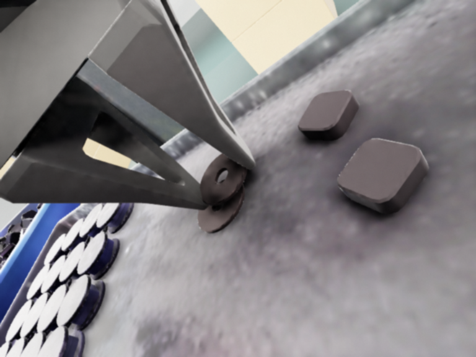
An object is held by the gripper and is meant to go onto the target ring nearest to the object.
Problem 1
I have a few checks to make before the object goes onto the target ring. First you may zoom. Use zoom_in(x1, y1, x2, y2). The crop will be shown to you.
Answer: zoom_in(180, 90, 330, 240)
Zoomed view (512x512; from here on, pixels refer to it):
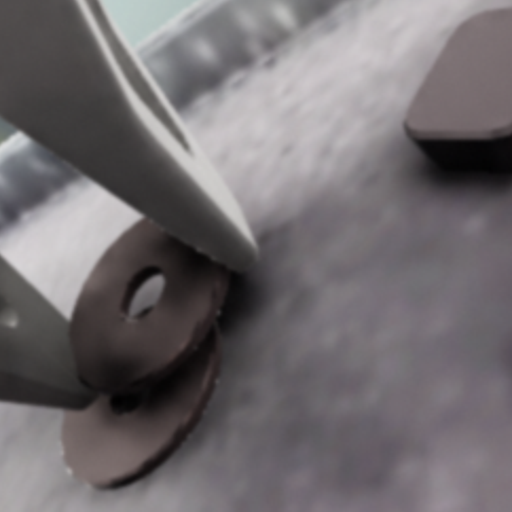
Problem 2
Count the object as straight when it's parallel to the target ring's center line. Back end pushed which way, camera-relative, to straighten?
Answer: Away from the camera.
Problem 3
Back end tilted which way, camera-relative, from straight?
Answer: Toward the camera.
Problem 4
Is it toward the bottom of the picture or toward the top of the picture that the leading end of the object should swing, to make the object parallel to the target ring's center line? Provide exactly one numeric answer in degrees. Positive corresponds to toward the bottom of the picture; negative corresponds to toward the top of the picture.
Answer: 3
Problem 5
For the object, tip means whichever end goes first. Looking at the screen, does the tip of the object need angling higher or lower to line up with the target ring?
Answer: Lower
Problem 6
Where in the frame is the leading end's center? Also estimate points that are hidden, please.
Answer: (151, 301)
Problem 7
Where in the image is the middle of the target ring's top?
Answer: (132, 387)
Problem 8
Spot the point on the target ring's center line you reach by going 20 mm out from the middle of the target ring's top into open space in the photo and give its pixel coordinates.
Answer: (24, 311)
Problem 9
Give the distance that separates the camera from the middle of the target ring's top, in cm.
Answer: 14.1 cm
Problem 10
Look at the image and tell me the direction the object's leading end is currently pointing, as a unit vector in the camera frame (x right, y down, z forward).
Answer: [0.64, 0.47, 0.60]
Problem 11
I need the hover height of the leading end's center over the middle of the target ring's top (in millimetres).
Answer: 4
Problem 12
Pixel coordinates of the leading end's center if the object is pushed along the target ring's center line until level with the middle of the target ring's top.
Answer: (172, 317)
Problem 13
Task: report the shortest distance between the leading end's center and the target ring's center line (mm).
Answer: 11
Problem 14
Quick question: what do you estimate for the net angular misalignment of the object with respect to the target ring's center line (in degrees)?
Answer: 5
